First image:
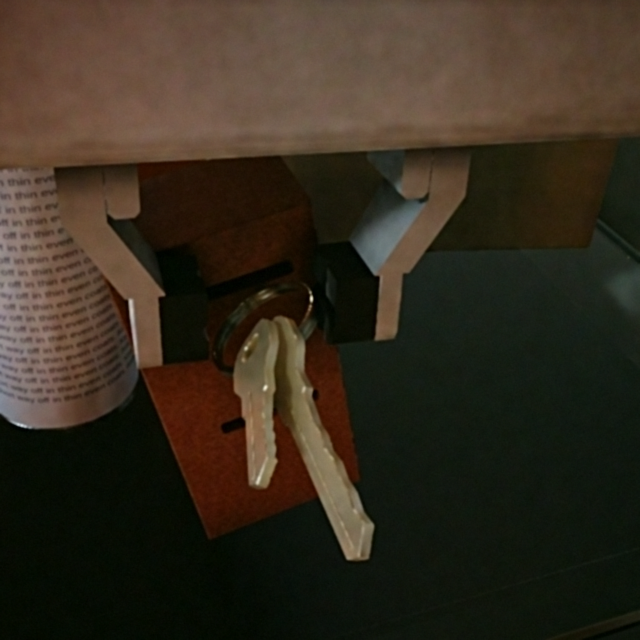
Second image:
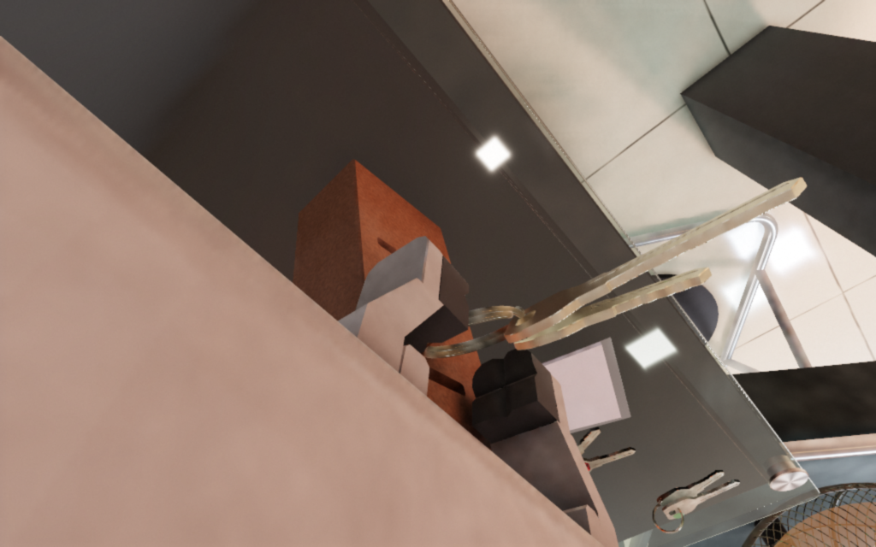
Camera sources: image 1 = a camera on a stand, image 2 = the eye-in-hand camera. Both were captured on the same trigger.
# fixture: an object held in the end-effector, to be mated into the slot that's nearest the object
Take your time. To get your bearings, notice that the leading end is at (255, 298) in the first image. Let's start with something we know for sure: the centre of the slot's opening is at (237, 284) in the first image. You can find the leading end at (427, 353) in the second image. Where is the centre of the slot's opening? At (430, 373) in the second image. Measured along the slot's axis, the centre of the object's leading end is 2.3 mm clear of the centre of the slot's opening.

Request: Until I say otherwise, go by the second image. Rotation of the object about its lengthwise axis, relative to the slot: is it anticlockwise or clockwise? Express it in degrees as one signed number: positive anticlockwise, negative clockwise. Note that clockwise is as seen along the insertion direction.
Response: +21

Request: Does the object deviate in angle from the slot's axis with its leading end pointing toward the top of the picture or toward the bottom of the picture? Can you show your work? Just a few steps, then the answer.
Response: Leading end at (427, 353)
50 mm back along its center line: (622, 265)
If it were straight, that would be at (600, 231)
The difference has a component of 40.3 px toward the bottom of the picture
At about 4.89 px/mm, that's 40.3 / 4.89 = 8.2 mm
Its back end leans asin(8.2 / 50) = 9° that way, so its leading end points toward the top of the picture
Final answer: up

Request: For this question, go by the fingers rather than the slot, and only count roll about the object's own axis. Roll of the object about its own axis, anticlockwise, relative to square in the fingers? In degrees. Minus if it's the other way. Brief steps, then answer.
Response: Across its leading end, its midline runs from (425, 347) to (428, 359)
Square in the fingers, that would run from (427, 348) to (426, 358)
So it's rolled about 34° anticlockwise
Final answer: +34
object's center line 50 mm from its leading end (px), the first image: (300, 434)
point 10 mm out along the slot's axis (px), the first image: (249, 309)
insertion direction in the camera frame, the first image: [-0.34, -0.58, 0.74]
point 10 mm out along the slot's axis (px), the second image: (460, 353)
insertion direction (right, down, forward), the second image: [-0.73, 0.57, 0.36]
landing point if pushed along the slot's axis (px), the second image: (420, 357)
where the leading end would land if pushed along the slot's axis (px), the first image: (252, 292)
